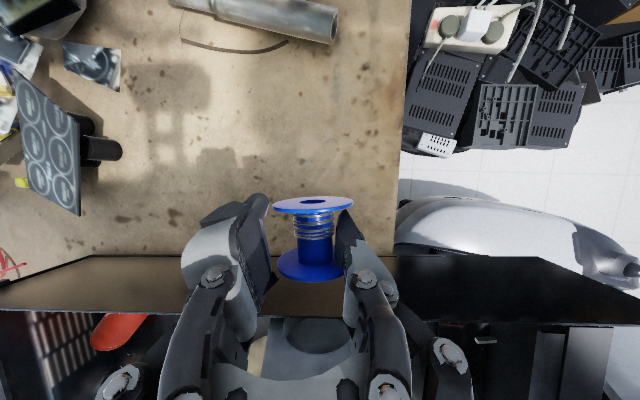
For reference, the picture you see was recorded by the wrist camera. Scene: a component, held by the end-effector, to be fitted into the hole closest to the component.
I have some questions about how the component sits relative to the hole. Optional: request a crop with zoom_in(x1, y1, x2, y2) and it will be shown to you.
zoom_in(170, 70, 500, 400)
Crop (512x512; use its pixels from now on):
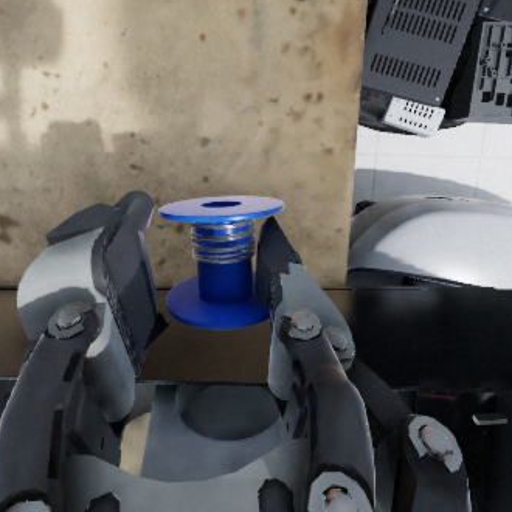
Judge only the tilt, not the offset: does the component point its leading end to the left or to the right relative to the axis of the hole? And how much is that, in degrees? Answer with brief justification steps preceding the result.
Leading end at (226, 296)
30 mm back along its center line: (222, 224)
If it were straight, that would be at (222, 223)
The difference has a component of 0.2 px to the left
At about 2.54 px/mm, that's 0.2 / 2.54 = 0.1 mm
Its back end leans asin(0.1 / 30) = 0° that way
Final answer: 0°
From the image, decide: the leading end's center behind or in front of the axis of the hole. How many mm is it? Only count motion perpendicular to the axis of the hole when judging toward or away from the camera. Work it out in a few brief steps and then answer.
Leading end at (226, 296), hole at (231, 389)
Gap along the axis ≈ 49.4 mm
Pushed straight in, it lands at (231, 405)
Its miss has a component of 16.2 px toward the viewer
Scale that way ≈ 1.78 px/mm
Offset = 16.2 / 1.78 = 9.1 mm
Final answer: 9.1 mm in front
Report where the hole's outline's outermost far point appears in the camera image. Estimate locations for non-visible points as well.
(229, 354)
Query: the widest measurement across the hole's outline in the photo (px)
112
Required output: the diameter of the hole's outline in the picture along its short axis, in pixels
86
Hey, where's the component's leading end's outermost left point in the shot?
(167, 300)
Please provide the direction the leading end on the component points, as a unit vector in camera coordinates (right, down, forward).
[0.05, 0.99, 0.15]
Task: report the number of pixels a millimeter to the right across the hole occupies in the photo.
2.2
